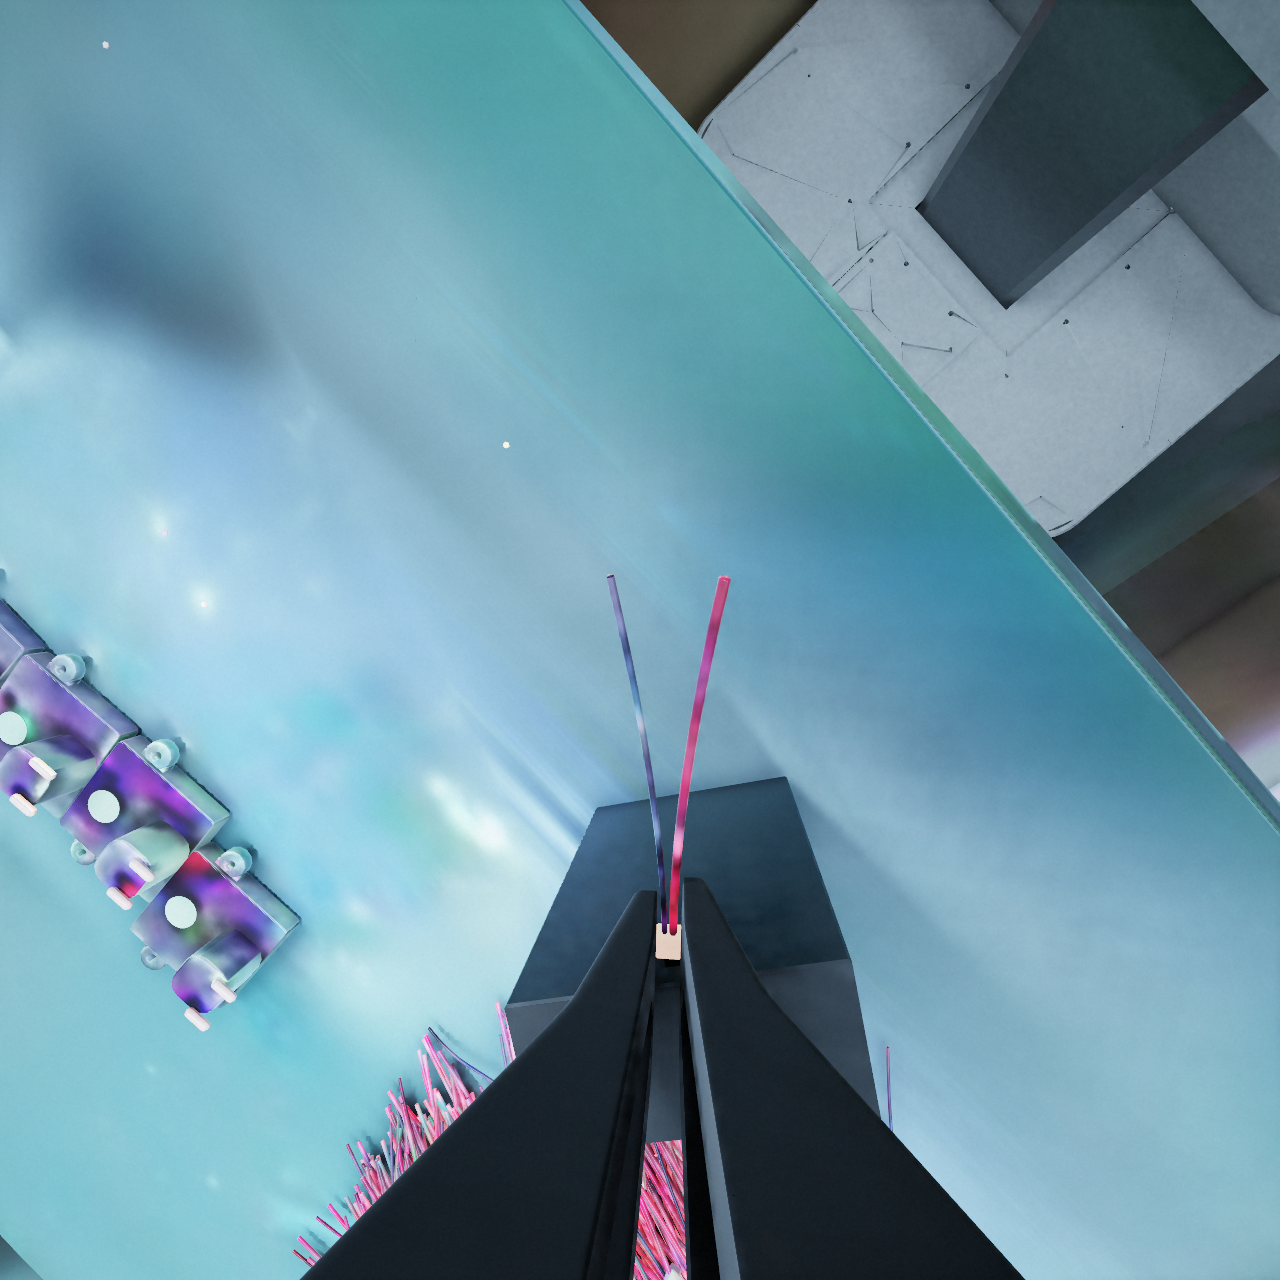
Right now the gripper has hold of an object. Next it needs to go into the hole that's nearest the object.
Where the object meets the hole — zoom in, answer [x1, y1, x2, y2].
[510, 720, 800, 1010]
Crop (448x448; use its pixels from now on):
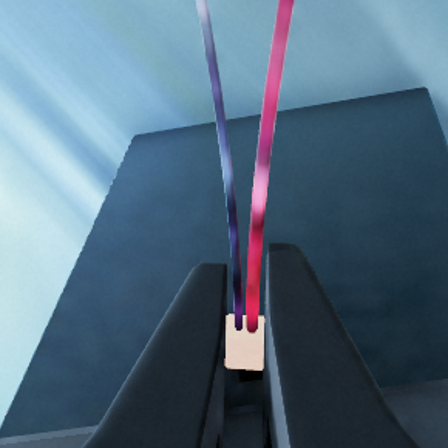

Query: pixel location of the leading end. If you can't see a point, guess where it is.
(245, 356)

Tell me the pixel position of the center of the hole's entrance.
(270, 359)

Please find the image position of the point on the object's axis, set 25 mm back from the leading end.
(247, 216)

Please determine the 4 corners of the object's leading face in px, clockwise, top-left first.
(225, 341), (266, 343), (265, 372), (223, 369)

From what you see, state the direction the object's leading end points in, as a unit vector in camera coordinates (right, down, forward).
[0.02, 0.79, 0.61]

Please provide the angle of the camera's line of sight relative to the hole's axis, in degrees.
60

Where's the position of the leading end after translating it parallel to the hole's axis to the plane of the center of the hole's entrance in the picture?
(247, 365)

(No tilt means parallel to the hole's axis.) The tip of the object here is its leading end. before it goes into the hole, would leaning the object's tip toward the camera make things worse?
no

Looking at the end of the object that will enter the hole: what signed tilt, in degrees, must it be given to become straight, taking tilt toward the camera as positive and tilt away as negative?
33°

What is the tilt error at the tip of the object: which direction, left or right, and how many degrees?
Left, 7°

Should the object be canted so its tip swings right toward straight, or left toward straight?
Right
